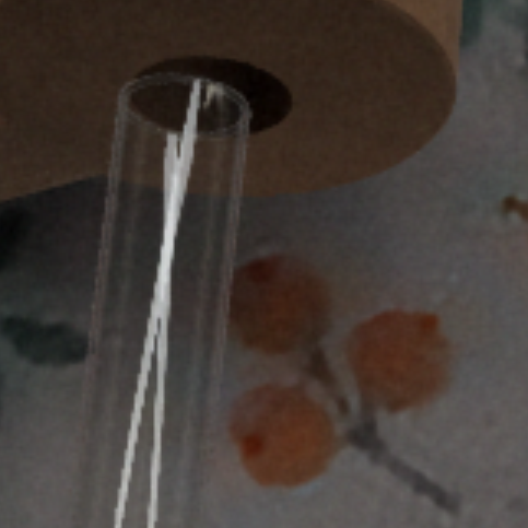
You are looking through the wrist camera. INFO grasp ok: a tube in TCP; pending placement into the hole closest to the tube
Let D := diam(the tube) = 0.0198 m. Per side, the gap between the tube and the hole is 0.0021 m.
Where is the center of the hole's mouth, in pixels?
(210, 99)

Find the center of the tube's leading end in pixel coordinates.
(184, 104)

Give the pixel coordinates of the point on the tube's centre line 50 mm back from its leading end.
(145, 437)

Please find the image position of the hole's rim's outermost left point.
(129, 91)

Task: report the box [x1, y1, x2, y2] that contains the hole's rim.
[129, 56, 292, 136]

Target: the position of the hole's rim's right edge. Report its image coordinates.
(291, 106)

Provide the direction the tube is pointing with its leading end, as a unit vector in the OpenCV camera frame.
[0.11, -0.99, 0.11]

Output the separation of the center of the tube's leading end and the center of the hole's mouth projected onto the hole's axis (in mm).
1.2 mm

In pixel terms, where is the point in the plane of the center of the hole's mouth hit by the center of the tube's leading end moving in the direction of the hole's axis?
(185, 96)

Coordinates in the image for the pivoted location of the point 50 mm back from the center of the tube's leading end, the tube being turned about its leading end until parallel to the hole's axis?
(152, 436)

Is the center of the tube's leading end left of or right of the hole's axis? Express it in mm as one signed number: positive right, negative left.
-3.7

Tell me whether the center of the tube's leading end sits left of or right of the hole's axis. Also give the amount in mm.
Left, 3.7 mm

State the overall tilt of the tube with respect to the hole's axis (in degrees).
2°
